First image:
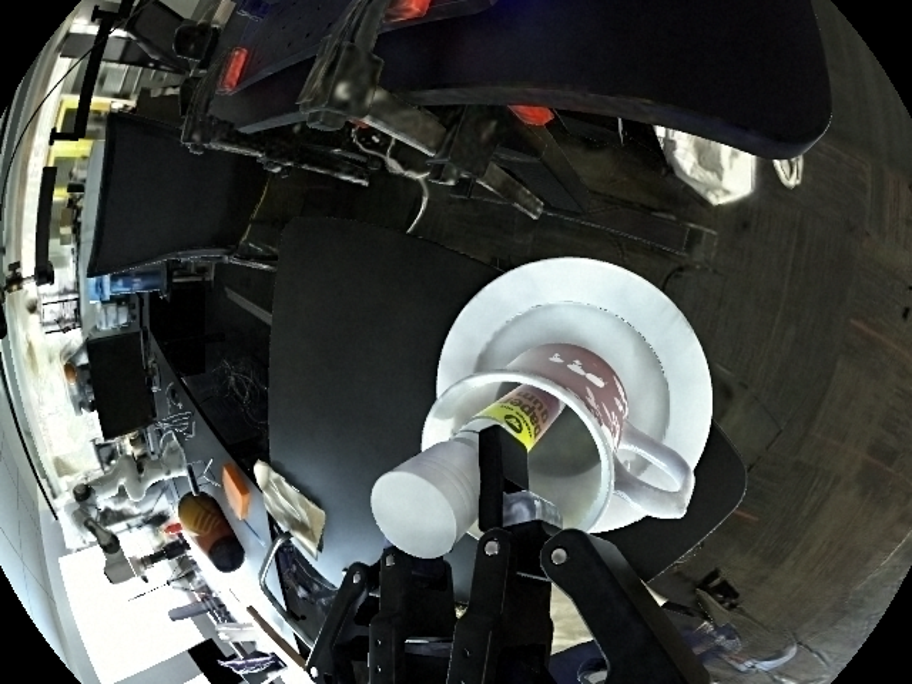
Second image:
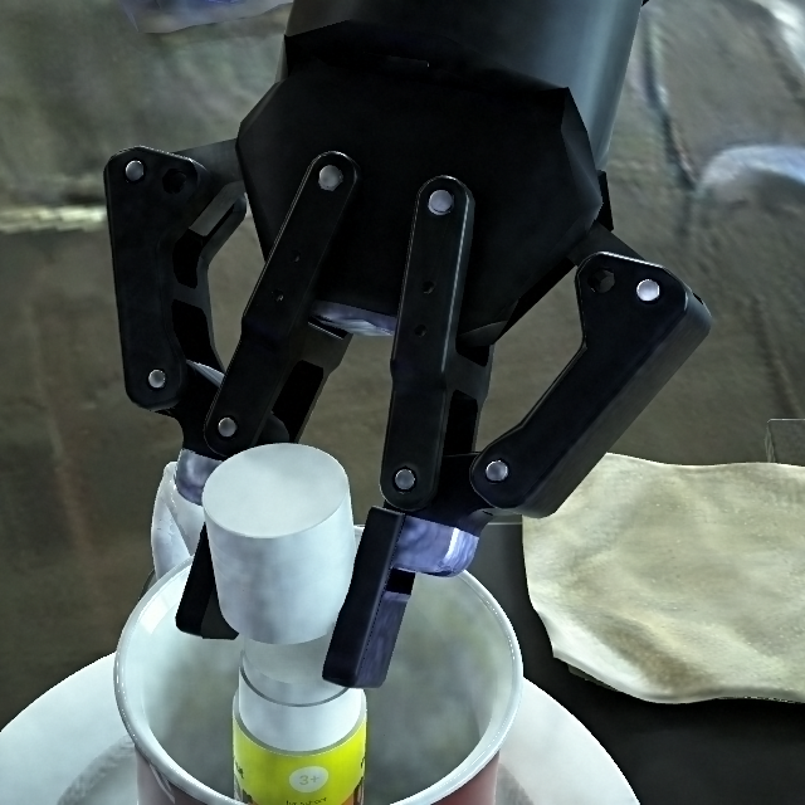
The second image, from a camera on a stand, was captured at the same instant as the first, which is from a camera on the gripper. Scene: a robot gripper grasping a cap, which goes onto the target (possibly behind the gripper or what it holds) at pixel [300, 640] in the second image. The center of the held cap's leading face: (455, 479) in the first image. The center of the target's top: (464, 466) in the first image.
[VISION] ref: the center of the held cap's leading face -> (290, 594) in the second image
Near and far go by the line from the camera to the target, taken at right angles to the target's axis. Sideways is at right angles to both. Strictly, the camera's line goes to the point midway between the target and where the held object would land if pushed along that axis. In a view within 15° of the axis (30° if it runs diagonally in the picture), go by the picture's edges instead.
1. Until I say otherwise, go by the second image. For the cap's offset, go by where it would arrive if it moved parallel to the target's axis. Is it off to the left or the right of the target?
left
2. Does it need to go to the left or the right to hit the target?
right
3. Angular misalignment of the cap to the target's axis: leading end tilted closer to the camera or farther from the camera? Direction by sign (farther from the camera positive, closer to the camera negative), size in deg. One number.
-1
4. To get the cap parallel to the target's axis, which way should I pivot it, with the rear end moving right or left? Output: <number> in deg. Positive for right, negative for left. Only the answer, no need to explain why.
6
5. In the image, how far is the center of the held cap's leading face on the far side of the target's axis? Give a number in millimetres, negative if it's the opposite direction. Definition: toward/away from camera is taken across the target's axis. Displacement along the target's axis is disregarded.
2.0
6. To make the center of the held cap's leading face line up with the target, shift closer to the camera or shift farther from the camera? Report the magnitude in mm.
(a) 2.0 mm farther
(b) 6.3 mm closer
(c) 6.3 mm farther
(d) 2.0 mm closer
d
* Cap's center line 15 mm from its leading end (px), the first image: (435, 497)
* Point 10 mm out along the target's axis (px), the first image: (451, 477)
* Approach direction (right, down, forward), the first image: [0.51, -0.12, 0.85]
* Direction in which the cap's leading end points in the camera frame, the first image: [0.44, -0.05, 0.90]
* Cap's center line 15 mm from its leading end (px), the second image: (282, 542)
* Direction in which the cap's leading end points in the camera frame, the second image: [0.07, 0.79, 0.61]
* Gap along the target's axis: 12.0 mm
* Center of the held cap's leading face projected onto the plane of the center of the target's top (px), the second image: (289, 633)
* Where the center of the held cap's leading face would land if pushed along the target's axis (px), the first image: (471, 466)
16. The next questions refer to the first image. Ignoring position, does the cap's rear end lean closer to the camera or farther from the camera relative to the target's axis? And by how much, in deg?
6° closer
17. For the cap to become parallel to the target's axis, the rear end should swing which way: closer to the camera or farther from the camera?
Farther
